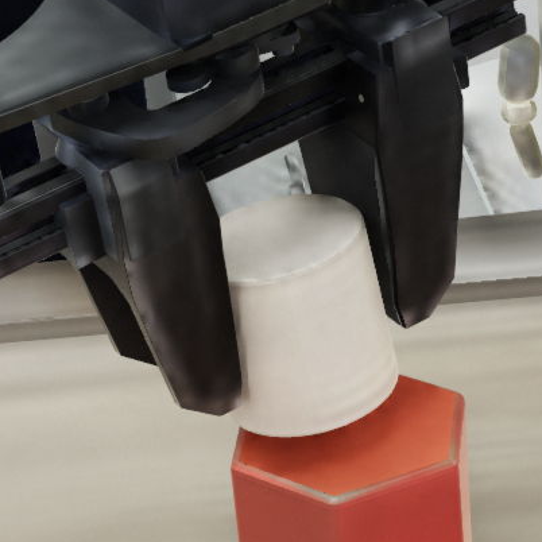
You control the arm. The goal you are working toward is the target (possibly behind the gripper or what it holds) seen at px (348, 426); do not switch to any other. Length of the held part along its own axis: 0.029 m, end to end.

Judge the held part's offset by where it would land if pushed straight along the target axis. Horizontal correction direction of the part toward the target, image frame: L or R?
R
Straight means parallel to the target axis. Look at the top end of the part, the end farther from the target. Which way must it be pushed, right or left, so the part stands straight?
Right
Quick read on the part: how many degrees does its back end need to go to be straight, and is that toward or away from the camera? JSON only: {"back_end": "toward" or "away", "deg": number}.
{"back_end": "toward", "deg": 1.7}
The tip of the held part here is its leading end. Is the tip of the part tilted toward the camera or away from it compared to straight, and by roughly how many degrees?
Toward the camera, 1.7°
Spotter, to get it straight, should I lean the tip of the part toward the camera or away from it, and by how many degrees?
Away from the camera, 1.7°
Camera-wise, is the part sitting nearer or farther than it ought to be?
farther
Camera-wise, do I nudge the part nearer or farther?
nearer
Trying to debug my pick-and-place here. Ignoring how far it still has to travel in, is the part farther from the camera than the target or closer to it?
Farther
